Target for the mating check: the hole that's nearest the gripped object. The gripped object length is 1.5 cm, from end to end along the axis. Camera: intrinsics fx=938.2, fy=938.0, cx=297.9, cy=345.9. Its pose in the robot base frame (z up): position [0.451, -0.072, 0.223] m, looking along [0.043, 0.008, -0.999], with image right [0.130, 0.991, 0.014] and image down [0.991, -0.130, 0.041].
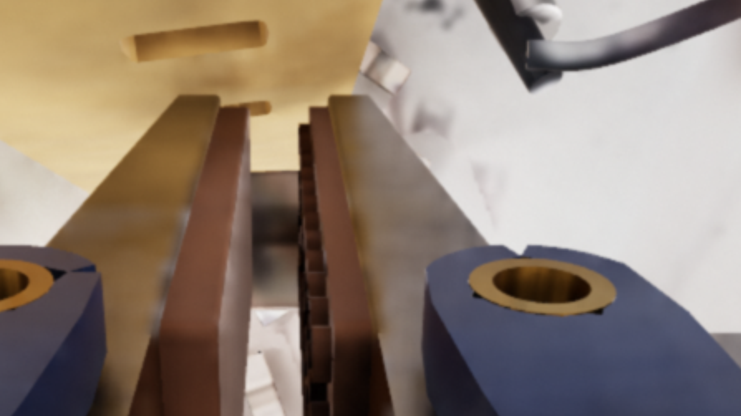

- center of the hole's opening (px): (218, 113)
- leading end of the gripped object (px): (272, 172)
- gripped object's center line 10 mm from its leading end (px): (274, 261)
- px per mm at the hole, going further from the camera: 1.9
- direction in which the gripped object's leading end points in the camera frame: [-0.03, -1.00, 0.03]
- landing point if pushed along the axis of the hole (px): (262, 101)

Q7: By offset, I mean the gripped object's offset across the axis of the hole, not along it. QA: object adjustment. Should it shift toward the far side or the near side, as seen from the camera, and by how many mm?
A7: Far side, 3.6 mm

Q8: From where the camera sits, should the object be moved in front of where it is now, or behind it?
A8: behind

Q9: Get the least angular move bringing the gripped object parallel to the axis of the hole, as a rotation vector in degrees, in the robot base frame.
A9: [0, 4, 6]

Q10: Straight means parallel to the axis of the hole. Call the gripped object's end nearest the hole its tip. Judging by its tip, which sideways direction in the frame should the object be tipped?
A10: Left

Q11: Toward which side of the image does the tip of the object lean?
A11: Right

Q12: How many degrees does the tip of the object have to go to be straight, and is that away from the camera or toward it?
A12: 4°, toward the camera

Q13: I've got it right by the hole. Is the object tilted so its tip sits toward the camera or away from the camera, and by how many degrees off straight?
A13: Tip away from the camera, 4°

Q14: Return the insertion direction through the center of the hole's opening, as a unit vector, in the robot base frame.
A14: [-1.00, 0.00, 0.00]

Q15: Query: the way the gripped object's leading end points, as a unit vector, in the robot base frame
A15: [-0.99, 0.10, -0.08]

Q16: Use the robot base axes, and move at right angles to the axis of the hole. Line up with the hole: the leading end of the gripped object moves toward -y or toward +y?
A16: -y
